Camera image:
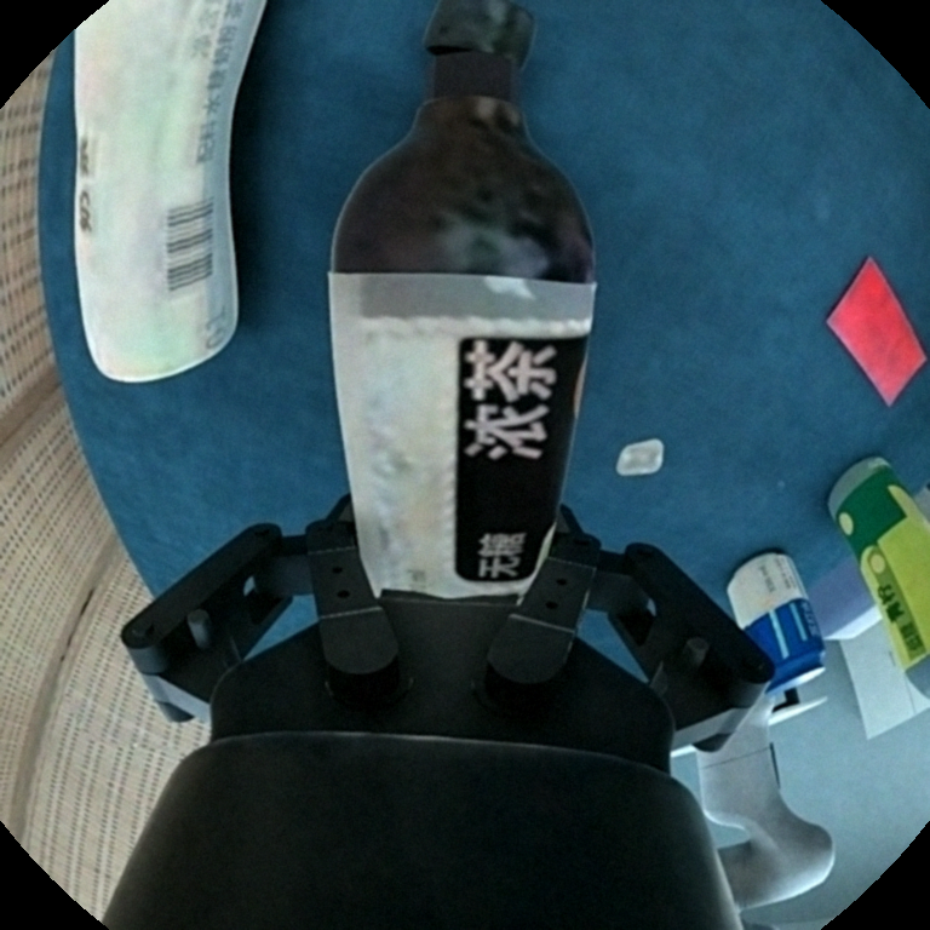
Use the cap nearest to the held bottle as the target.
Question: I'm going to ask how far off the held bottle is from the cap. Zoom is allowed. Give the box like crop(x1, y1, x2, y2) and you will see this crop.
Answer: crop(260, 0, 680, 420)
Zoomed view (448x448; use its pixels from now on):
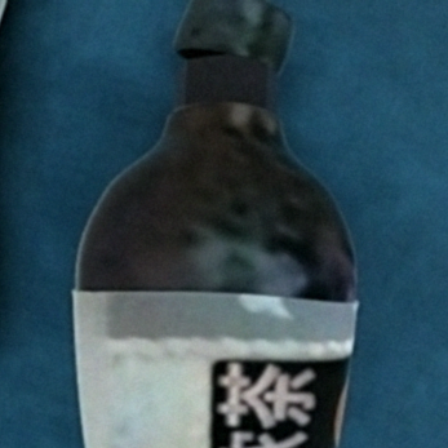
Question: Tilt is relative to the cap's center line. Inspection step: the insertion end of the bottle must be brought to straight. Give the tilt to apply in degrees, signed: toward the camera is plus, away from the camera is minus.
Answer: 13°
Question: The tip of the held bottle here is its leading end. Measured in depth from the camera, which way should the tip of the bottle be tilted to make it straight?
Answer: Toward the camera
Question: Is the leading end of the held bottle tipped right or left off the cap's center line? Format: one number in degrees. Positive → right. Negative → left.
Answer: -13
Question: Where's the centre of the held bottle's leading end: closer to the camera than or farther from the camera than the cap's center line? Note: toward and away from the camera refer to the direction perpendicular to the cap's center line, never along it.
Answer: Closer
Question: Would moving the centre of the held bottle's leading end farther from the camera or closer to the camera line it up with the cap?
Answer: Farther
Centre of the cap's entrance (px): (225, 62)
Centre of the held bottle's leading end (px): (227, 73)
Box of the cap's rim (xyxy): [178, 47, 272, 77]
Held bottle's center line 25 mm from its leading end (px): (222, 167)
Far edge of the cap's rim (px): (222, 71)
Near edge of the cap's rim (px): (228, 52)
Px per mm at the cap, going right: 4.0
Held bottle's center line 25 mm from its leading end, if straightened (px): (197, 166)
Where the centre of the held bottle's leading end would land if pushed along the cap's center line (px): (234, 52)
